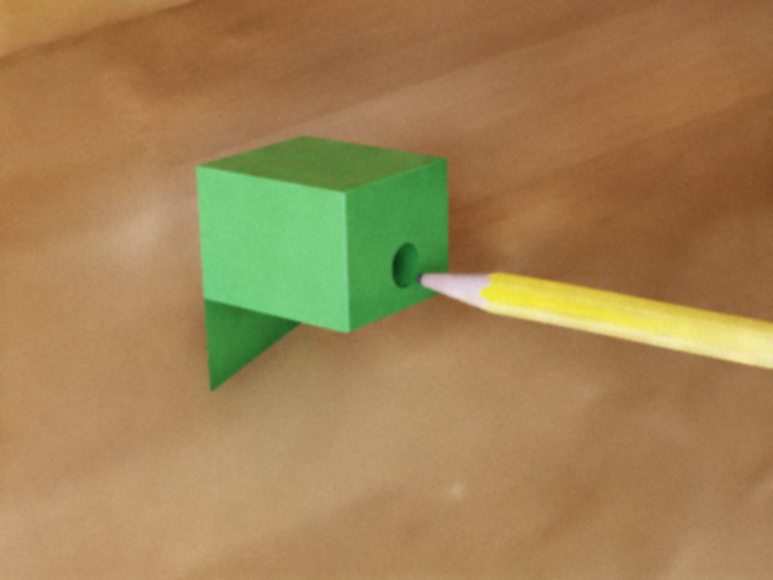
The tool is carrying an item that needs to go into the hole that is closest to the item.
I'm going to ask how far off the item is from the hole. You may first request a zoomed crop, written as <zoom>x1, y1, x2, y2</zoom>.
<zoom>370, 190, 580, 400</zoom>
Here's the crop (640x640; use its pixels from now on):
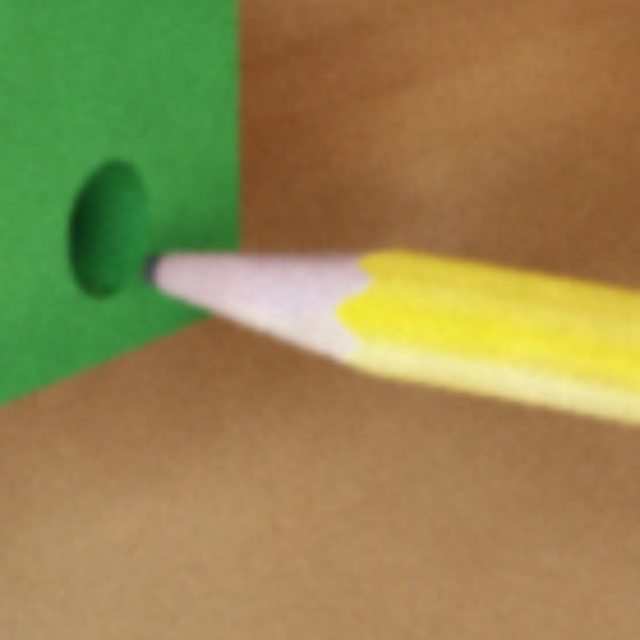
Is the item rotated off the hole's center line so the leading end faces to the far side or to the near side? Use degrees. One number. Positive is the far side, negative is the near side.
-4.0
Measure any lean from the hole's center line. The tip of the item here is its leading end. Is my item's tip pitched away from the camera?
No.
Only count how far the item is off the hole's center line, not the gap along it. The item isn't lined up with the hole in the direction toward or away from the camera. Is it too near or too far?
Too far
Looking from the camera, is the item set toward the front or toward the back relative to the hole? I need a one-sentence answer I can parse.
It is set toward the back.
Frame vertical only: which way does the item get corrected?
Toward the top
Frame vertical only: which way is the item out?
Toward the bottom
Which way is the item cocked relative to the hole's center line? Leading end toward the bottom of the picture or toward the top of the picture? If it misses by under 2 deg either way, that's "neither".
neither
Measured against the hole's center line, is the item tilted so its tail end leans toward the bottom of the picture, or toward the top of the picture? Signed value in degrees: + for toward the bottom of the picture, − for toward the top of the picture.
-0.6
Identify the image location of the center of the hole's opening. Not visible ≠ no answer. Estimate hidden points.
[109, 229]
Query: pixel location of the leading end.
[145, 268]
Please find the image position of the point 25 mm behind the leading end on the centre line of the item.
[501, 339]
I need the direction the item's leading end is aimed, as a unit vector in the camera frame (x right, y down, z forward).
[-0.83, -0.17, 0.54]
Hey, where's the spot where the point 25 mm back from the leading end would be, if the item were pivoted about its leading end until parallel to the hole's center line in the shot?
[486, 341]
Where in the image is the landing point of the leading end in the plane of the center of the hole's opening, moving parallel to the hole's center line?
[110, 260]
